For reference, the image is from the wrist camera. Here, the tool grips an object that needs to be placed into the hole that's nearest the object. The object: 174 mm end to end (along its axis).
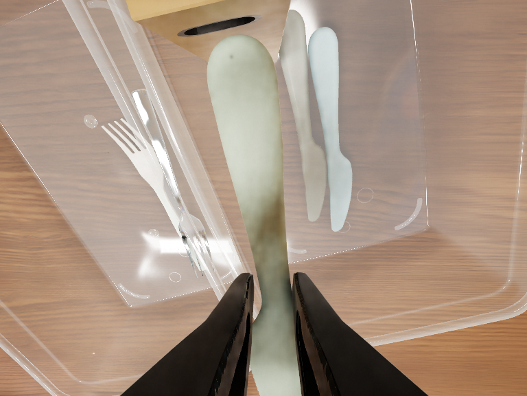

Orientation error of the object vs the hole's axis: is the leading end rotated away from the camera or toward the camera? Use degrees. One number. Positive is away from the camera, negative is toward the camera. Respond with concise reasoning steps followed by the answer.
If it were straight, the object would be seen about 78° from end-on
It's seen about 67° from end-on
Its tail end leans 78 - 67 = 11° toward the camera, so its leading end points away from the camera
Answer: +11
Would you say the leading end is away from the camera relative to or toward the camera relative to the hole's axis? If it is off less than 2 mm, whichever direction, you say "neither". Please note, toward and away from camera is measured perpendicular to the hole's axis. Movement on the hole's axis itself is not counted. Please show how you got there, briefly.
Leading end at (234,36), hole at (219,26)
Gap along the axis ≈ 4.1 mm
Pushed straight in, it lands at (231,20)
Its miss has a component of 3.0 px toward the camera
Scale that way ≈ 0.95 px/mm
Offset = 3.0 / 0.95 = 3.2 mm
Answer: Toward
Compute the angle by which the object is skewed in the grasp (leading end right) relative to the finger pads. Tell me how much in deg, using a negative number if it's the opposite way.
-8
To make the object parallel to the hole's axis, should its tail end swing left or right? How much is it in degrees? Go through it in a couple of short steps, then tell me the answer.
Leading end at (234,36)
50 mm back along its center line: (260,192)
If it were straight, that would be at (263,185)
The difference has a component of 4.2 px left
At about 2.71 px/mm, that's 4.2 / 2.71 = 1.5 mm
Its tail end leans asin(1.5 / 50) = 2° that way, so its leading end points right
Answer: 2° right
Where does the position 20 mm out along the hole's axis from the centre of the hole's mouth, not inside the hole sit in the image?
(233,93)
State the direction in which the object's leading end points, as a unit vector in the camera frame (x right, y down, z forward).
[-0.16, -0.97, -0.19]
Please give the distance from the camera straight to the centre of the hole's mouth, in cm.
9.6 cm
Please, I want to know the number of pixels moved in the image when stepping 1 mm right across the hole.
3.2
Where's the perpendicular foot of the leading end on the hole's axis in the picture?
(222,41)
